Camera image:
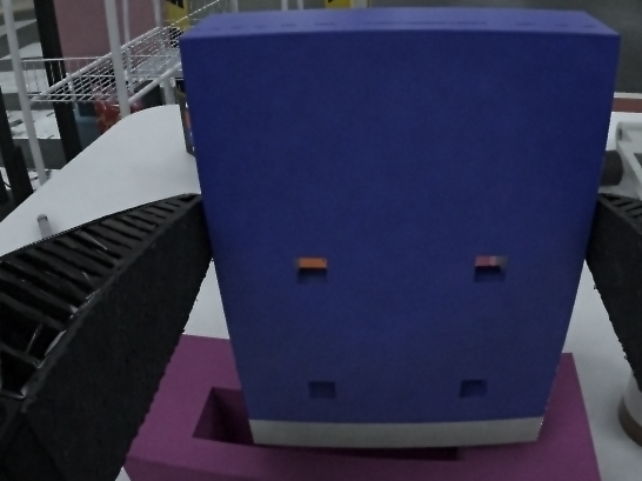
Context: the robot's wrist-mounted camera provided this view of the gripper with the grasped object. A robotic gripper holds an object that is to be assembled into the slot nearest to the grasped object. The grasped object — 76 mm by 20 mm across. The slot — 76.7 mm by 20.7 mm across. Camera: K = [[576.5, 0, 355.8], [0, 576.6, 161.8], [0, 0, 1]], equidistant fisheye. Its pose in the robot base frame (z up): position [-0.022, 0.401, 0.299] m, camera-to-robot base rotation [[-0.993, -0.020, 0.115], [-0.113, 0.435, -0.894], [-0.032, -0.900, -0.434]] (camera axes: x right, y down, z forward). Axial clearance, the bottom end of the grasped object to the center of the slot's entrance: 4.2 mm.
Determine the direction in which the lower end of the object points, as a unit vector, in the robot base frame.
[0.01, -0.01, -1.00]
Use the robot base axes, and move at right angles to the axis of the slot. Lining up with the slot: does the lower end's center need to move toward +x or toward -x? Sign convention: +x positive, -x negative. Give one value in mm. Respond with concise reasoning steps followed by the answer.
Move to the right ≈ -18.7 mm, along [-0.99, -0.14, 0.00]
Move away from the viewer ≈ 2.1 mm, along [0.14, -0.99, 0.00]
x: -18.7 × -0.99 + 2.1 × 0.14 = 18.8 mm
=> +18.8
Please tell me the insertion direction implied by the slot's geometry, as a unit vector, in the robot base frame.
[0.00, 0.00, -1.00]
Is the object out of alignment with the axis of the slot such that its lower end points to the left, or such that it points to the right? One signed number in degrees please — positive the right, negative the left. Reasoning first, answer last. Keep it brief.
Lower end at (395, 419)
50 mm back along its center line: (399, 279)
If it were straight, that would be at (398, 279)
The difference has a component of 0.9 px to the right
At about 4.48 px/mm, that's 0.9 / 4.48 = 0.2 mm
Its top leans asin(0.2 / 50) = 0° that way
=> 0
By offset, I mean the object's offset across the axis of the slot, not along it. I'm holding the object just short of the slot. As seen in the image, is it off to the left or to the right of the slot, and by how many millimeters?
To the right, 18.7 mm
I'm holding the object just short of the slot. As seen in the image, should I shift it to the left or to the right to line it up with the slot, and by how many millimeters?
To the left, 18.7 mm
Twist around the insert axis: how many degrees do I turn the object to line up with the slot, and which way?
4°, clockwise
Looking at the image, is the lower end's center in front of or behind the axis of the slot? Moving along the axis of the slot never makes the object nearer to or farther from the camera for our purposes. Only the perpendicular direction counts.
In front
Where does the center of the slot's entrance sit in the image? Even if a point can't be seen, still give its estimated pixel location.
(329, 425)
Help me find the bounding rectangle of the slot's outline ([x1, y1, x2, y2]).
[191, 386, 465, 461]
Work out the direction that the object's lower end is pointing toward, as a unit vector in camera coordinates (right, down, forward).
[0.03, 0.90, 0.44]
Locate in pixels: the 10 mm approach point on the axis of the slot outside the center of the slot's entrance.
(326, 403)
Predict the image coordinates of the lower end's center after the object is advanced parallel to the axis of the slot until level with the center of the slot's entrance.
(395, 428)
